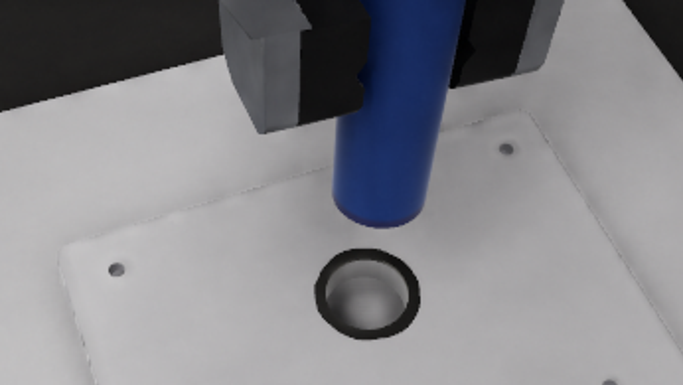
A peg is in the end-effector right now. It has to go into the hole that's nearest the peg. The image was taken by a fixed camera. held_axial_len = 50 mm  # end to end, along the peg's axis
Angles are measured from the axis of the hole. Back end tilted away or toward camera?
away
